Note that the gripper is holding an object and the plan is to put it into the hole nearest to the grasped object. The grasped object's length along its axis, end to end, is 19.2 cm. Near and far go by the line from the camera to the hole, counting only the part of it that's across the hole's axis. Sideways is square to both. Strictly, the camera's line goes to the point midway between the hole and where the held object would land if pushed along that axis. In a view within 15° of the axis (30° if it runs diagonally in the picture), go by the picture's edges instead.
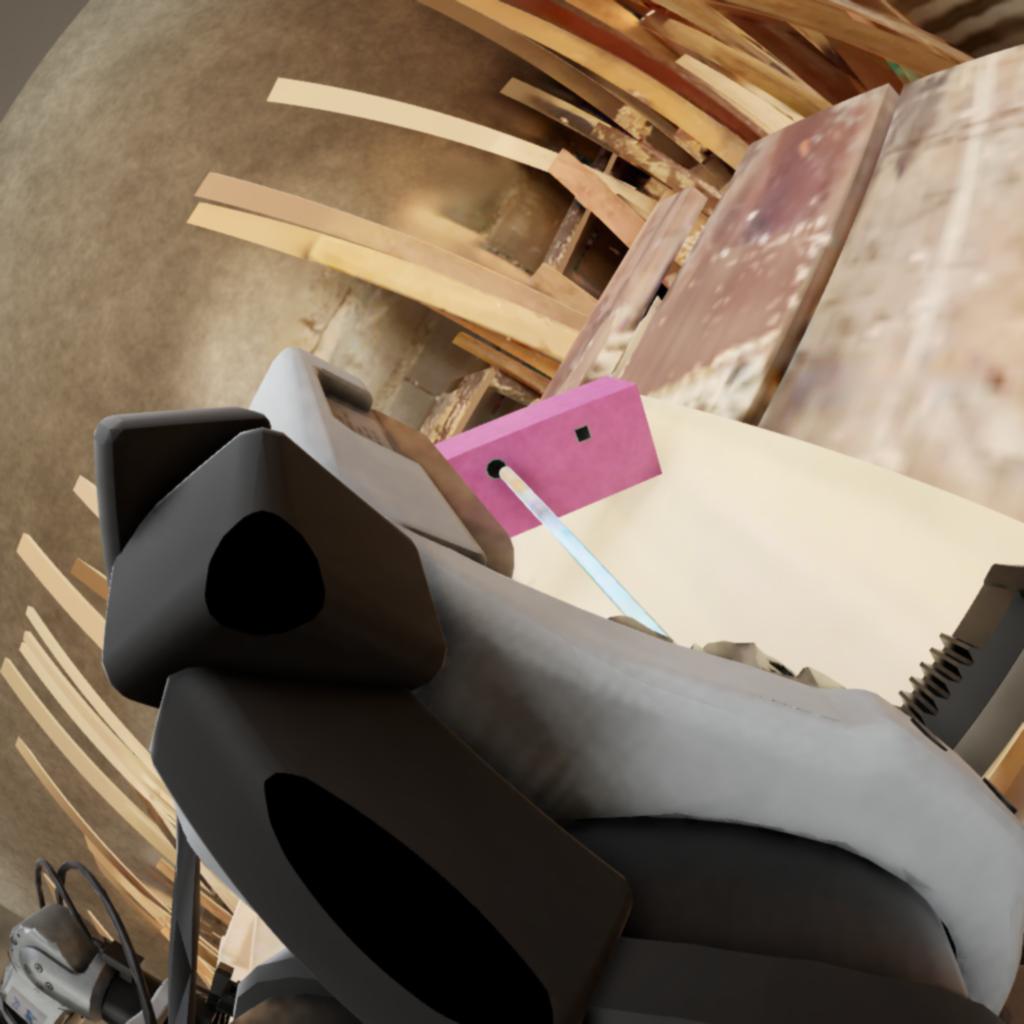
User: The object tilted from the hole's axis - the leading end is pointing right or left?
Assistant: Left

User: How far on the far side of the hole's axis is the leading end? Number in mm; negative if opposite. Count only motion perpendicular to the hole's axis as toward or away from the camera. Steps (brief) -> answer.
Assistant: Leading end at [504, 471], hole at [496, 468]
Gap along the axis ≈ 1.5 mm
Pushed straight in, it lands at [503, 470]
Its miss has a component of 5.0 px farther from the camera
Scale that way ≈ 1.97 px/mm
Offset = 5.0 / 1.97 = 2.5 mm
Answer: 2.5

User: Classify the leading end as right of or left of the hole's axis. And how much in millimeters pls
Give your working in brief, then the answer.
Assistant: Leading end at [504, 471], hole at [496, 468]
Gap along the axis ≈ 1.5 mm
Pushed straight in, it lands at [503, 470]
Its miss has a component of 5.3 px right
Scale that way ≈ 2.06 px/mm
Offset = 5.3 / 2.06 = 2.6 mm
Answer: 2.6 mm right

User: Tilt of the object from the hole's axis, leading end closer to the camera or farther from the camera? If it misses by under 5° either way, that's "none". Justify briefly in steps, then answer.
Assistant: If it were straight, the object would be seen about 17° from end-on
It's seen about 29° from end-on
Its rear end leans 29 - 17 = 12° farther from the camera, so its leading end points closer to the camera
Answer: Closer

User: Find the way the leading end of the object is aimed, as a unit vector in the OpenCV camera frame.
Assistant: [-0.34, -0.42, 0.84]

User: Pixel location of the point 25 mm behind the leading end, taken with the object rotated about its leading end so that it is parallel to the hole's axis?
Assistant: [512, 485]

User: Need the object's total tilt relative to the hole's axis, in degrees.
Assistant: 13
